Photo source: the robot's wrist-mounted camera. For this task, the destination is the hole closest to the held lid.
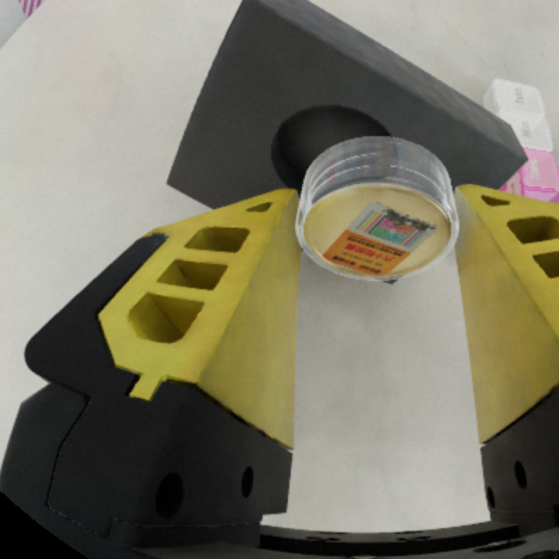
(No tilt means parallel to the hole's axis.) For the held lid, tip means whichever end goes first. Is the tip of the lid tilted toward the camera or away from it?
toward

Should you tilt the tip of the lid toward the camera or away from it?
away

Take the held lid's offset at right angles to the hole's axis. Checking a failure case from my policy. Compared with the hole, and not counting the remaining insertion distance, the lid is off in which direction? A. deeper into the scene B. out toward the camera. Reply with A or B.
B

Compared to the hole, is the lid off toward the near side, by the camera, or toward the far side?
Toward the near side, 4.5 mm.

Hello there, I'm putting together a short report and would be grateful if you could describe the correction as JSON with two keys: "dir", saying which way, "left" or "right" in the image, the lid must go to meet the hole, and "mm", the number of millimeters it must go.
{"dir": "left", "mm": 12.9}
